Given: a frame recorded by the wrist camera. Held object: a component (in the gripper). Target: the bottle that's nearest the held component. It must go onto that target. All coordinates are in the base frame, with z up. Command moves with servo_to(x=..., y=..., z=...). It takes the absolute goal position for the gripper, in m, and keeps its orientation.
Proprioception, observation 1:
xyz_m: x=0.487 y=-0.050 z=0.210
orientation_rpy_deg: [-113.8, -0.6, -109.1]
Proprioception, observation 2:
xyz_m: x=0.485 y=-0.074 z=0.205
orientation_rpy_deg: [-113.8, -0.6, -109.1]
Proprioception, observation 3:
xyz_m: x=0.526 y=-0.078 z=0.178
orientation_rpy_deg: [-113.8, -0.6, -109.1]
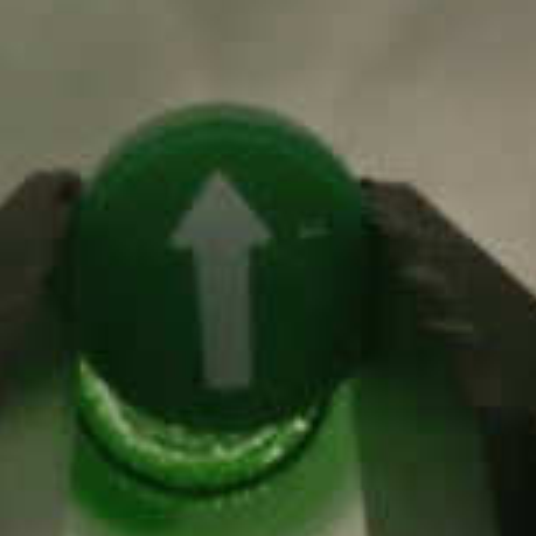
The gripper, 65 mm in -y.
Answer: servo_to(x=0.526, y=-0.143, z=0.178)
